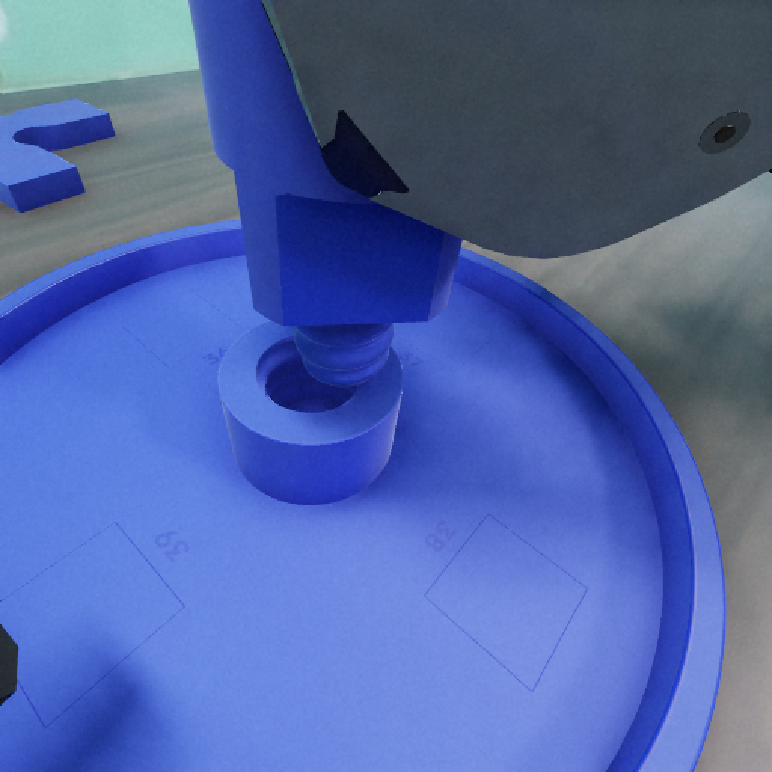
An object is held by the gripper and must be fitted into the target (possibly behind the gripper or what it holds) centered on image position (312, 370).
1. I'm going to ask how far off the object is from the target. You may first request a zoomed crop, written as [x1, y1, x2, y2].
[80, 120, 480, 520]
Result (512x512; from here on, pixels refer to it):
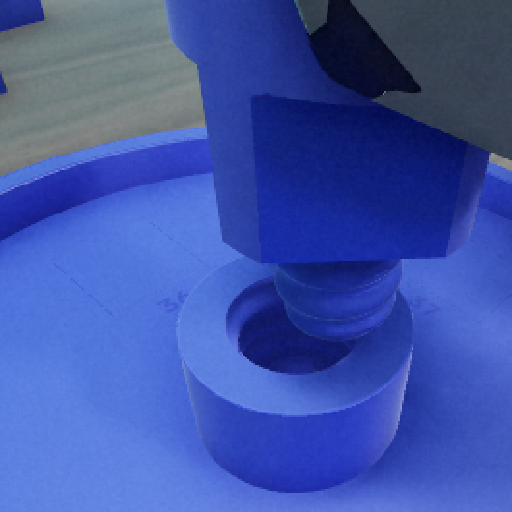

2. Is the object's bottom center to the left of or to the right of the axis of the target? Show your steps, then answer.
Bottom at [335, 311], target at [297, 320]
Gap along the axis ≈ 1.7 mm
Pushed straight in, it lands at [334, 318]
Its miss has a component of 37.4 px to the right
Scale that way ≈ 5.4 px/mm
Offset = 37.4 / 5.4 = 6.9 mm
So: right
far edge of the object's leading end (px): [334, 280]
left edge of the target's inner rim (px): [225, 319]
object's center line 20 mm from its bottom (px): [338, 222]
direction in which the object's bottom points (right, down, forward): [-0.09, 0.69, 0.72]
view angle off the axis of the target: 45°
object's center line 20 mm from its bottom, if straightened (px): [339, 223]
